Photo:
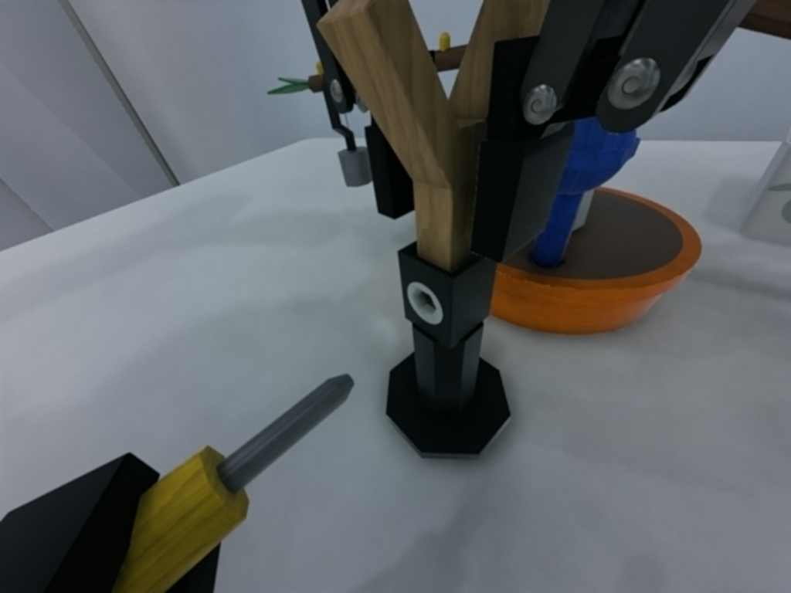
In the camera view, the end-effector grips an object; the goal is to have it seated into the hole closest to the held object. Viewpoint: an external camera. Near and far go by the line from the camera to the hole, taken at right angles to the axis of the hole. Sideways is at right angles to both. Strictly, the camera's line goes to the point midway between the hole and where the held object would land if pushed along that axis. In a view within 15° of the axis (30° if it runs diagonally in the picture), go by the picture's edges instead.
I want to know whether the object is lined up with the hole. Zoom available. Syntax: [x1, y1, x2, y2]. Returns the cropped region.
[190, 200, 520, 530]
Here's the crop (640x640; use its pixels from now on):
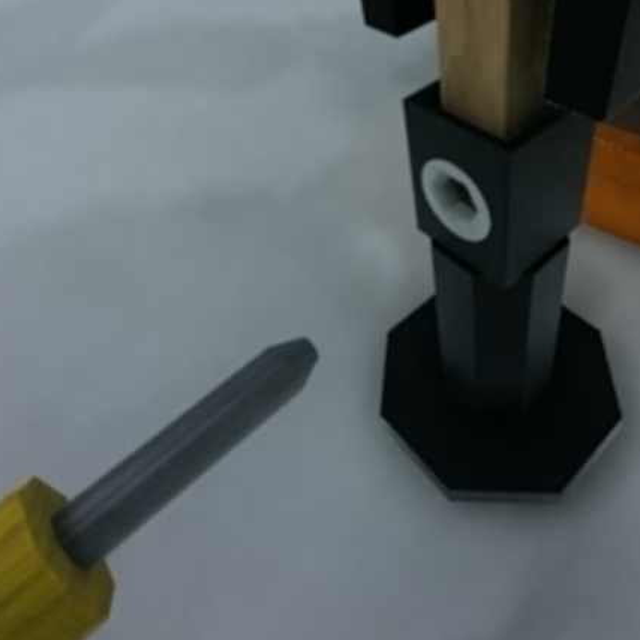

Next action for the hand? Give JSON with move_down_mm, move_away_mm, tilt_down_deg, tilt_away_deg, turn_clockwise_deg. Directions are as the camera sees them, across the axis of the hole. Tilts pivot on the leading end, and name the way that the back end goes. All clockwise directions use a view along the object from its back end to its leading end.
{"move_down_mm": -4.2, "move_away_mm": 4.6, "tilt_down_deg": -2, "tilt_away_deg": -1, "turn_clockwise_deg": 0}

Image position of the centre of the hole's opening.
(454, 201)

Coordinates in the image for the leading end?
(312, 345)

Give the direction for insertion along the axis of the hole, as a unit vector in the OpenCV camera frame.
[0.75, -0.49, 0.45]

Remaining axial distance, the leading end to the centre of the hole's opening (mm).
29.9 mm

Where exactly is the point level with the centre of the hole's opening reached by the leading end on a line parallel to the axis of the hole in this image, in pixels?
(484, 214)

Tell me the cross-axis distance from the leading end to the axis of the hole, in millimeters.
6.2
